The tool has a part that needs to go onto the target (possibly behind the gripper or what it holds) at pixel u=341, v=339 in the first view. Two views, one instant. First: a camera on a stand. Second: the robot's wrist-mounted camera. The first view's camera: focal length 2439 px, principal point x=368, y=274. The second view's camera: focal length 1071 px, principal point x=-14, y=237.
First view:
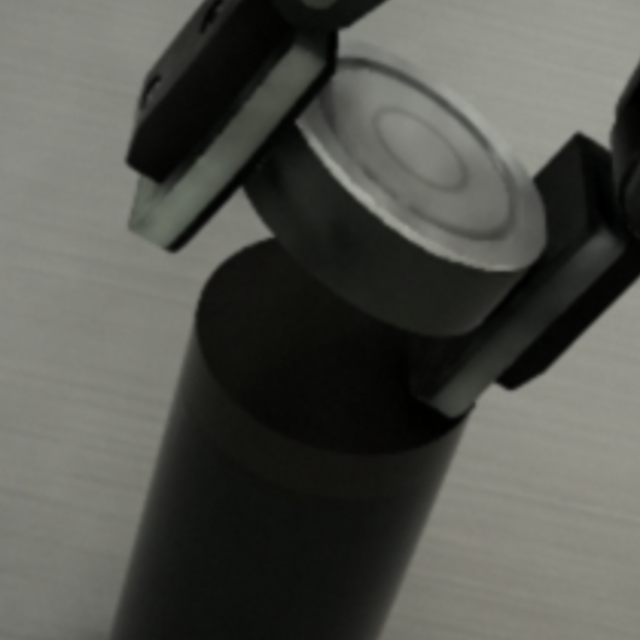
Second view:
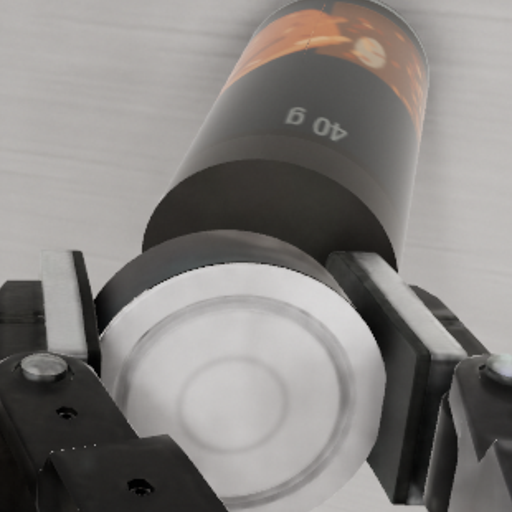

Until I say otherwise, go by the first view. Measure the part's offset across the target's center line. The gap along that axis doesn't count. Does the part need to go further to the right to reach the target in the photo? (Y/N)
Y
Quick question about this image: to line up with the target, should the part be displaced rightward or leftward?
It should be displaced rightward.
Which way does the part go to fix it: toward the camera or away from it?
Away from the camera, 1.4 mm.
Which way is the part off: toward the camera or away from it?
Toward the camera, 1.4 mm.
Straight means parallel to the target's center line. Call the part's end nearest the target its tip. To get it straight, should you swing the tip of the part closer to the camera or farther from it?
farther
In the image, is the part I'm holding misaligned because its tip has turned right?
No
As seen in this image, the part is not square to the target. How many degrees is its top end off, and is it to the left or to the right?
19.4 degrees, to the right
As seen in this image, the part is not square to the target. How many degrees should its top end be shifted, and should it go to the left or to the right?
19.4 degrees, to the left
